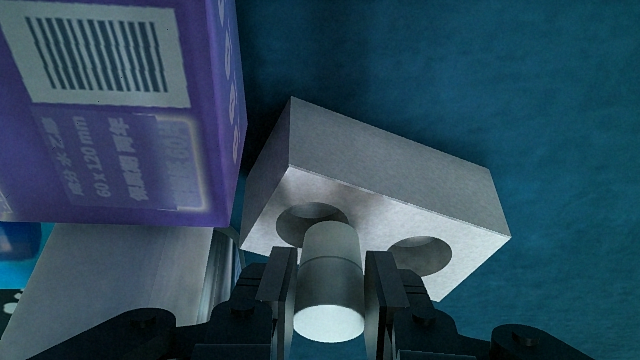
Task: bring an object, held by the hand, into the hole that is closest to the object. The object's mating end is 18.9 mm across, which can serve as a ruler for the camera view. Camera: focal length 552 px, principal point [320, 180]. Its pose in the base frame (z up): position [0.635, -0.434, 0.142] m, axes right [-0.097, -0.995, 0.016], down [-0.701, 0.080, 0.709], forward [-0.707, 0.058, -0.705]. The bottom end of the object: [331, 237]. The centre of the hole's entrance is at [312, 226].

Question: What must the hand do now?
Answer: Swing the object's tail end 3.4° right, pivoting on its leading end. Shift the object 6 mm left and 2 mm to the near side. Then guide it straight in.

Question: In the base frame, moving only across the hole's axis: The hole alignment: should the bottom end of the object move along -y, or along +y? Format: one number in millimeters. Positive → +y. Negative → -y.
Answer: 6

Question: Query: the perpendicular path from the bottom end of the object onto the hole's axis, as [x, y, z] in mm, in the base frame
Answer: [2.4, 5.7, 0.0]

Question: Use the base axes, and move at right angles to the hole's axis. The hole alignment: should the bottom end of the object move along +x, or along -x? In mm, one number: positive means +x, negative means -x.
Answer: 2

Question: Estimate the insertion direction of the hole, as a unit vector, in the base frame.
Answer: [0.00, 0.00, -1.00]

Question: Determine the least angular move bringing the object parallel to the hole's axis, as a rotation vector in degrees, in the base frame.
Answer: [3, 0, 0]
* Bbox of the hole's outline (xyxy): [275, 202, 348, 249]
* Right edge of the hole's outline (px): [349, 225]
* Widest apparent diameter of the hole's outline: 73 px
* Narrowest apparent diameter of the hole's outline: 47 px
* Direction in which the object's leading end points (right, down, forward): [0.04, -0.72, 0.69]
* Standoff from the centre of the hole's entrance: 3 mm
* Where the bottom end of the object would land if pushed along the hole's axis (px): [331, 230]
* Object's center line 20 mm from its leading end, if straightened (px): [333, 292]
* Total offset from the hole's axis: 6 mm
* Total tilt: 3.4°
